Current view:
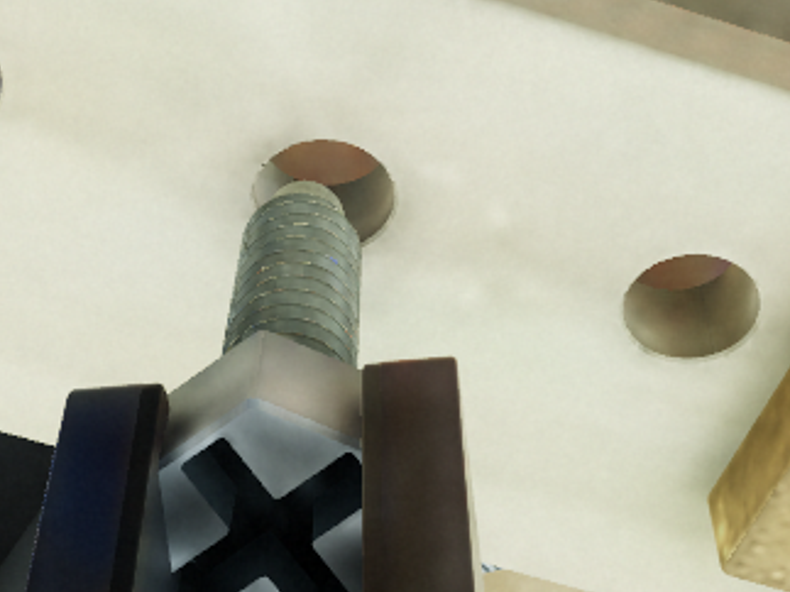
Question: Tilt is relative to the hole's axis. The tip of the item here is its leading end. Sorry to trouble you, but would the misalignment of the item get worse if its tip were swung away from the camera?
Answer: Yes

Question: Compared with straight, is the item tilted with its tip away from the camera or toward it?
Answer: It's tilted with its tip away from the camera.

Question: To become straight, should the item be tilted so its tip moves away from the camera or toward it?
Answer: It should be tilted so its tip moves toward the camera.

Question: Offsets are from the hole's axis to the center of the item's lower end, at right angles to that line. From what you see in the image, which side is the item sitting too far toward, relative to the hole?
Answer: The left

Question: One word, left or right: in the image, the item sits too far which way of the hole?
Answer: left

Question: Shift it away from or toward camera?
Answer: Away

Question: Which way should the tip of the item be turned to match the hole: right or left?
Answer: Left

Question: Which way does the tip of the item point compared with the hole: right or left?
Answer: Right

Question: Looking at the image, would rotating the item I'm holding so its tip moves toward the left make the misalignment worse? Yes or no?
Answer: No
